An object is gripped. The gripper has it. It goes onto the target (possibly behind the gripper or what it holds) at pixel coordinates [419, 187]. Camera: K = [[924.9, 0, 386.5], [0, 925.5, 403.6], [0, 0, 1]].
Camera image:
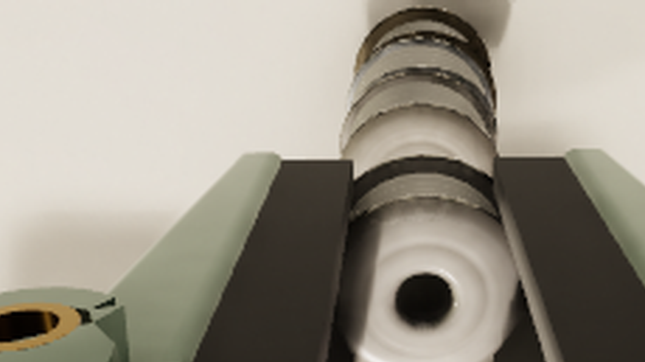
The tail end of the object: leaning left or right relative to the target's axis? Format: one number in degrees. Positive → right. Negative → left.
-0.1

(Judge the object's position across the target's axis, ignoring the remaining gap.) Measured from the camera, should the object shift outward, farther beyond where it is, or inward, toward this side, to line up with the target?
Outward

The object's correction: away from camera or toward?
Away from the camera.

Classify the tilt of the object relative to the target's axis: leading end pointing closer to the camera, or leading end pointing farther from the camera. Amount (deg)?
4.3° farther

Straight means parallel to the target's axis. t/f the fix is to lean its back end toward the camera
false
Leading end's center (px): x=422, y=246
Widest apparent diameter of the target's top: 167 px
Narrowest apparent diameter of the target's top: 151 px
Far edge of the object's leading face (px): x=426, y=329
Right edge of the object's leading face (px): x=521, y=241
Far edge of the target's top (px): x=422, y=258
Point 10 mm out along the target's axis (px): x=420, y=226
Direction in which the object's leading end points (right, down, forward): [0.01, -0.60, 0.80]
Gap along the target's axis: 21.5 mm
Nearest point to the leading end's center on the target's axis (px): x=423, y=278
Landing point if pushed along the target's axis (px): x=418, y=157
